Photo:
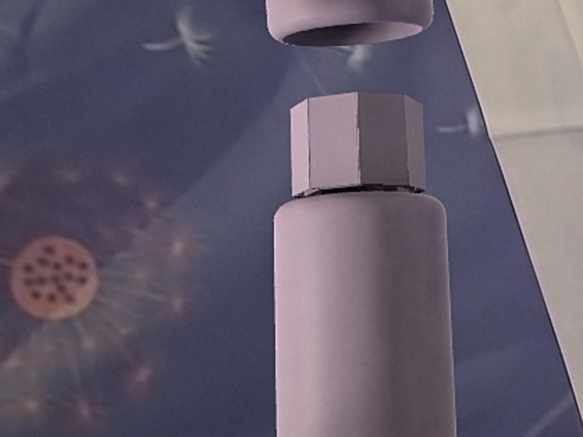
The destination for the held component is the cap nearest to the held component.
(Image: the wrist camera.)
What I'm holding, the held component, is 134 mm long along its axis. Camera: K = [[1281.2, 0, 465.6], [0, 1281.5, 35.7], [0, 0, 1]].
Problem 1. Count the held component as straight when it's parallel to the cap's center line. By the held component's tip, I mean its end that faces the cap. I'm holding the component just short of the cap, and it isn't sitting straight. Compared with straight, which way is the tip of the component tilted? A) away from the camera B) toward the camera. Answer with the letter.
A

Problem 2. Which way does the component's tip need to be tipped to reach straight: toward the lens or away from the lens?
Toward the lens, by 7°.

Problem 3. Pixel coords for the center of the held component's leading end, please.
[356, 106]

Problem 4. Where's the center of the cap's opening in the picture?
[352, 34]

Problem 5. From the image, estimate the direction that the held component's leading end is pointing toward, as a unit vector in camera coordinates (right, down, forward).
[-0.05, -0.96, 0.26]

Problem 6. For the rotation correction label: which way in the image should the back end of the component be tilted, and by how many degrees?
Right, 3°

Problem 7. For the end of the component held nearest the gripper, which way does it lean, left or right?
left

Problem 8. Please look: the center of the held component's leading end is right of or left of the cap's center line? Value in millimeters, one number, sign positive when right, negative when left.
-0.3

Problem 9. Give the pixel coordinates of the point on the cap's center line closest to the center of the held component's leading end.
[358, 106]

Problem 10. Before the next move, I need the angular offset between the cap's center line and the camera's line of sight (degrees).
81°

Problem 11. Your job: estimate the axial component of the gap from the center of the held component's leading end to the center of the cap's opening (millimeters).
9.5 mm

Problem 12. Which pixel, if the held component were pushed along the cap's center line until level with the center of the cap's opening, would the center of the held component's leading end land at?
[350, 33]

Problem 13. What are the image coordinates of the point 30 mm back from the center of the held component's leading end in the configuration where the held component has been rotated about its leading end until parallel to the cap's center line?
[376, 343]

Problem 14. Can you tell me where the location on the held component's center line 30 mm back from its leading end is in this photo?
[364, 345]

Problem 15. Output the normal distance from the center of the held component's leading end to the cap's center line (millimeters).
0.6 mm
